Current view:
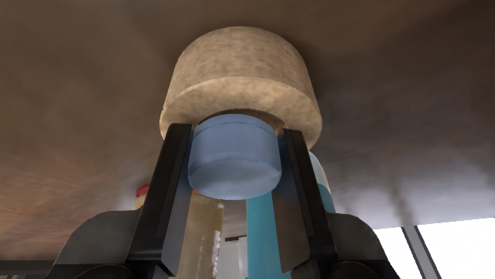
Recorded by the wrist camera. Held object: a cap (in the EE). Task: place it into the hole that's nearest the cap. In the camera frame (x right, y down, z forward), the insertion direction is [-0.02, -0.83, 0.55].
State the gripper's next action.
Swing the cap's rear end 6 deg farther from the camera, pivoting on its leading end. Move the cap 2.6 mm right. Then slide it straight in.
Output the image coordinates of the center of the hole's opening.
(241, 141)
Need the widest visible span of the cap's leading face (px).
85 px
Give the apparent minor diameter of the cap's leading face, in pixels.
53 px
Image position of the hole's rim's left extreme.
(193, 140)
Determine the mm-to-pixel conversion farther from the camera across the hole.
1.4
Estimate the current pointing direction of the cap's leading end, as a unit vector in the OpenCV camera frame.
[-0.04, -0.78, 0.63]
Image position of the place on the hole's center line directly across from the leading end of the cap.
(242, 146)
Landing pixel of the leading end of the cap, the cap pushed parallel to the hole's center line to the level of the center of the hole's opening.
(235, 138)
